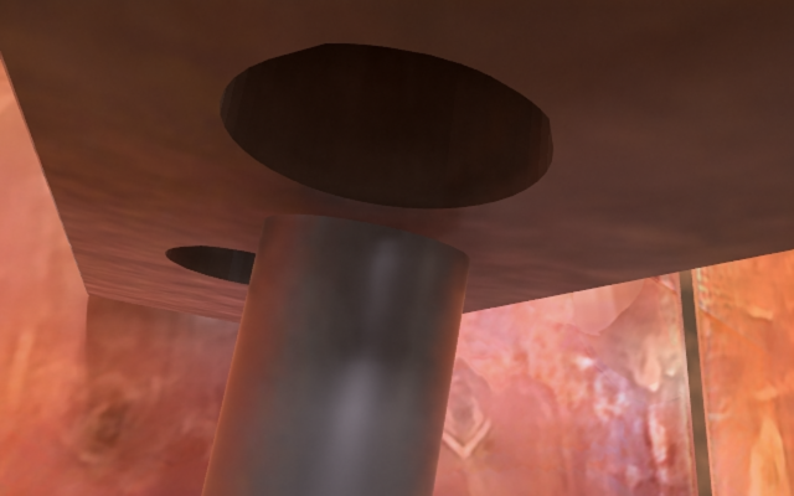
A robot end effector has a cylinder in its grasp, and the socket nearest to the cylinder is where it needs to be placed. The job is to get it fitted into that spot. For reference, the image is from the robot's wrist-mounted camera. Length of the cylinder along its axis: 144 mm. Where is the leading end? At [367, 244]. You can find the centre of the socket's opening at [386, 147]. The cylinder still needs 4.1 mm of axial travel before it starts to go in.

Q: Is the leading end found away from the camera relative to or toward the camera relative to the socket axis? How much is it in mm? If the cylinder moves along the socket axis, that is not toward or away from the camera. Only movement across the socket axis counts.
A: 16 mm away
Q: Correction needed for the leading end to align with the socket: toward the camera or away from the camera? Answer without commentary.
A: Toward
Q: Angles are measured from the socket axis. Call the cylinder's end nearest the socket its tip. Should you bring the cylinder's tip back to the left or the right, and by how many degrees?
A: The left, 2.1°
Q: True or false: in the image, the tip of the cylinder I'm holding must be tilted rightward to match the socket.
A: False
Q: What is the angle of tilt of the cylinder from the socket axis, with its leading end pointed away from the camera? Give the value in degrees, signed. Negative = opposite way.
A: -6.3
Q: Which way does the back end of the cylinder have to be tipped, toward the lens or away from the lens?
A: Toward the lens
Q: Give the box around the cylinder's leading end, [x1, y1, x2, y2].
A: [263, 214, 470, 267]
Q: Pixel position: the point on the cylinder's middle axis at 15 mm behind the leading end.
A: [340, 383]
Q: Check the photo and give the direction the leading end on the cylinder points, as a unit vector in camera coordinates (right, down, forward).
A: [0.18, -0.97, 0.17]
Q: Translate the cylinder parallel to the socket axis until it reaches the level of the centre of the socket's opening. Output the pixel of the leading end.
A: [372, 208]
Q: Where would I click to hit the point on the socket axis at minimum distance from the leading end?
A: [380, 192]
